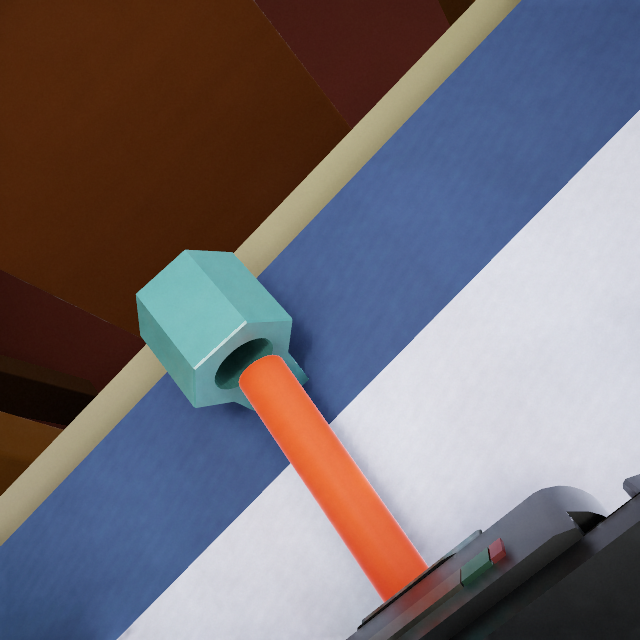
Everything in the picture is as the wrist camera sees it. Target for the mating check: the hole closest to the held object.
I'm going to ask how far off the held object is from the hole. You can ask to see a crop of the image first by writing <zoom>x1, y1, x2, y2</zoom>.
<zoom>180, 300, 450, 570</zoom>
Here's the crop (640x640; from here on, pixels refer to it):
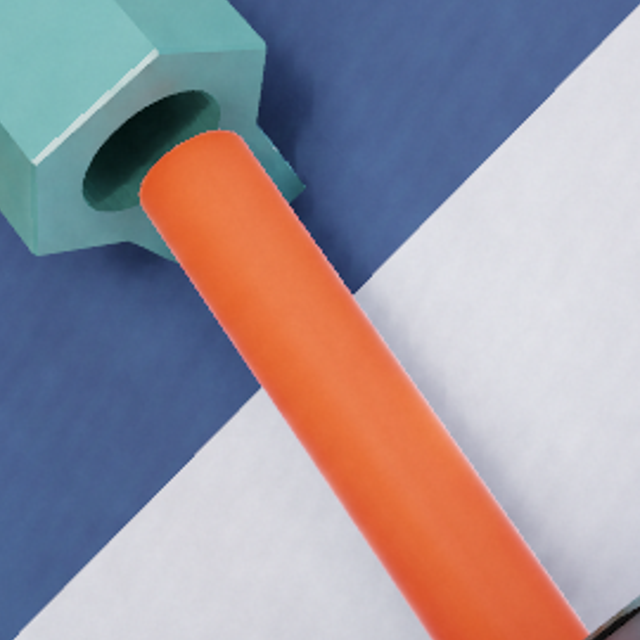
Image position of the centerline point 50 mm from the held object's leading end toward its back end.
(465, 570)
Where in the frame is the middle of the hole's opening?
(152, 152)
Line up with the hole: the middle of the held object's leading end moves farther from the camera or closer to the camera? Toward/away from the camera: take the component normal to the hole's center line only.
Closer
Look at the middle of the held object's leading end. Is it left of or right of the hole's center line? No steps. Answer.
Right
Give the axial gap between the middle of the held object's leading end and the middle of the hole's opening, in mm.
1.8 mm
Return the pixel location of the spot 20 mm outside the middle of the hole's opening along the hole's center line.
(266, 290)
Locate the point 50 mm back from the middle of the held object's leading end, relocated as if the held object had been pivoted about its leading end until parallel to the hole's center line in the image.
(497, 538)
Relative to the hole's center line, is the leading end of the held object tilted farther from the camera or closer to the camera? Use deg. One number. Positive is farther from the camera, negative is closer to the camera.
-2.8
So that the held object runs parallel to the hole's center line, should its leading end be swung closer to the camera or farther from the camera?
Farther
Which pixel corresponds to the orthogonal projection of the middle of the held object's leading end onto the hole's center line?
(162, 164)
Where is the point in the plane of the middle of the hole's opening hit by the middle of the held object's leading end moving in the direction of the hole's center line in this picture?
(177, 153)
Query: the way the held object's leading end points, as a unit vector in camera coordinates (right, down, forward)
[-0.55, -0.72, 0.42]
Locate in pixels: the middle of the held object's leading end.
(187, 165)
